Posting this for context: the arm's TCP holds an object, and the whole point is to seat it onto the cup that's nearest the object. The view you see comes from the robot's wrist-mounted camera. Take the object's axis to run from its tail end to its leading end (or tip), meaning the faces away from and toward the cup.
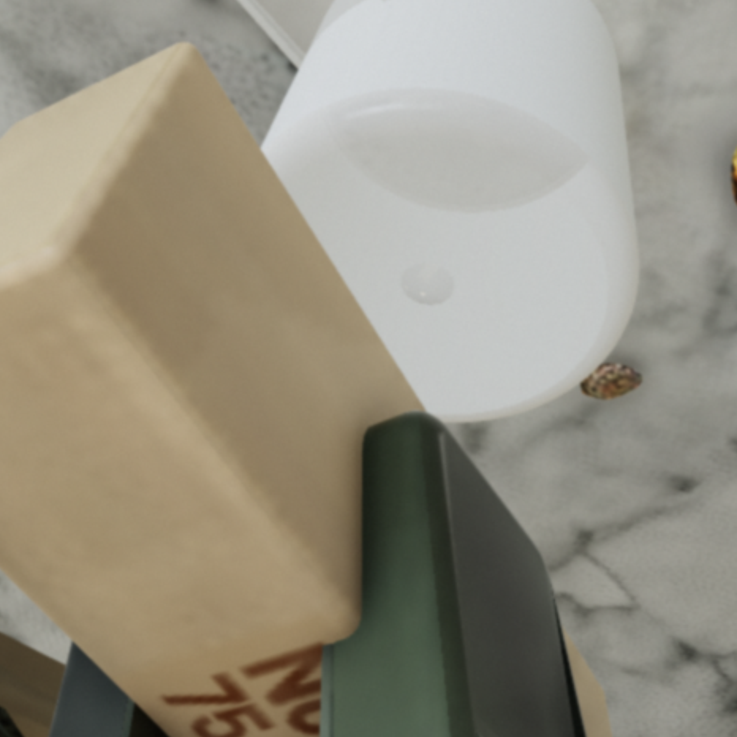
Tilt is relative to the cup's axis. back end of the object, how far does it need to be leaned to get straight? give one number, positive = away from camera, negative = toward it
+5°
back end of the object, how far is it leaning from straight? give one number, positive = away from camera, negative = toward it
-5°
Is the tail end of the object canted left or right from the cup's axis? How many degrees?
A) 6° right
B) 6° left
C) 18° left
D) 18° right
A
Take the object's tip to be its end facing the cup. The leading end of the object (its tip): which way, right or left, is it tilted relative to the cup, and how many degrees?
Left, 6°
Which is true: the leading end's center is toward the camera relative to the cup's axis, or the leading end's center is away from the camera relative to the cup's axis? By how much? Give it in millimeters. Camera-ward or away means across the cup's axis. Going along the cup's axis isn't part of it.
toward, 2 mm
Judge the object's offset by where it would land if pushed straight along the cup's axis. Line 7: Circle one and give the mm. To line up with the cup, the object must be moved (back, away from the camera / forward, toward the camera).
Back, away from the camera, 2 mm
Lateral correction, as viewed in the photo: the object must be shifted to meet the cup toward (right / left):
Right
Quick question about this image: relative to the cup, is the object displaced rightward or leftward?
It's displaced leftward.
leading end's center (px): [361, 456]
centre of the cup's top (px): [425, 288]
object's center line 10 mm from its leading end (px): [353, 560]
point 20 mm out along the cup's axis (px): [398, 434]
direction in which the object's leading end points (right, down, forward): [0.01, -0.45, 0.89]
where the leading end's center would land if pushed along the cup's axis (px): [403, 268]
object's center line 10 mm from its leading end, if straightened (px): [337, 565]
